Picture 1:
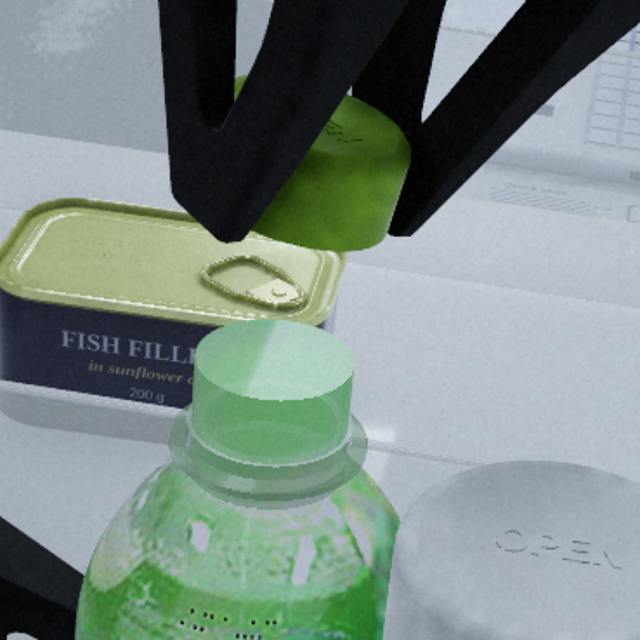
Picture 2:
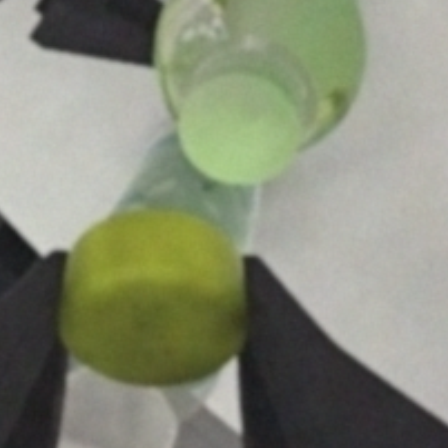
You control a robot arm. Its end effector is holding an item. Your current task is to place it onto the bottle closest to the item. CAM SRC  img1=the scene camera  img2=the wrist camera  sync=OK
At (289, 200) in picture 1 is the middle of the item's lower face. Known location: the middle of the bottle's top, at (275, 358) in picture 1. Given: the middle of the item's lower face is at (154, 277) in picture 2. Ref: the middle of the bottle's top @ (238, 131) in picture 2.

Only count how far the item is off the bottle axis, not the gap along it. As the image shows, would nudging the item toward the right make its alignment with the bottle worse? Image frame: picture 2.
No

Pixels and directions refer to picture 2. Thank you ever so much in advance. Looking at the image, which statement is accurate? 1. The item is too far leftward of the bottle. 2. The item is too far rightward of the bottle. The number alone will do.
1

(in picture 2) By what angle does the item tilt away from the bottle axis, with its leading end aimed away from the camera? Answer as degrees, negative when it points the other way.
-3

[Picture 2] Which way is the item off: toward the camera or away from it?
Away from the camera, 14.3 mm.

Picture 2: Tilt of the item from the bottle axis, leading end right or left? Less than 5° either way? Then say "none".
left

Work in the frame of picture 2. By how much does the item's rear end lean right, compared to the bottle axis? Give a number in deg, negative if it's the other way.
12
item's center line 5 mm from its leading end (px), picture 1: (299, 169)
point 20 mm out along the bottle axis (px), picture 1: (283, 247)
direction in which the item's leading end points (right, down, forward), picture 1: [-0.33, 0.87, 0.36]
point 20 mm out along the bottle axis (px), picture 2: (226, 177)
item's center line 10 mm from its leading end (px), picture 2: (152, 320)
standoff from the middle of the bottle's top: 3.58 cm
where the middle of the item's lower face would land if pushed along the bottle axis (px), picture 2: (192, 178)
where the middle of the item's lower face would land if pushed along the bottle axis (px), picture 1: (272, 408)

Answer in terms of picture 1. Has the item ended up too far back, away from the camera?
No

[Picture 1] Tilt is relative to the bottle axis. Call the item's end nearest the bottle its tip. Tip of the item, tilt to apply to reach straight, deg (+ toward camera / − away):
-2°

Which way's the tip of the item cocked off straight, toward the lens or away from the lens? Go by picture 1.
Toward
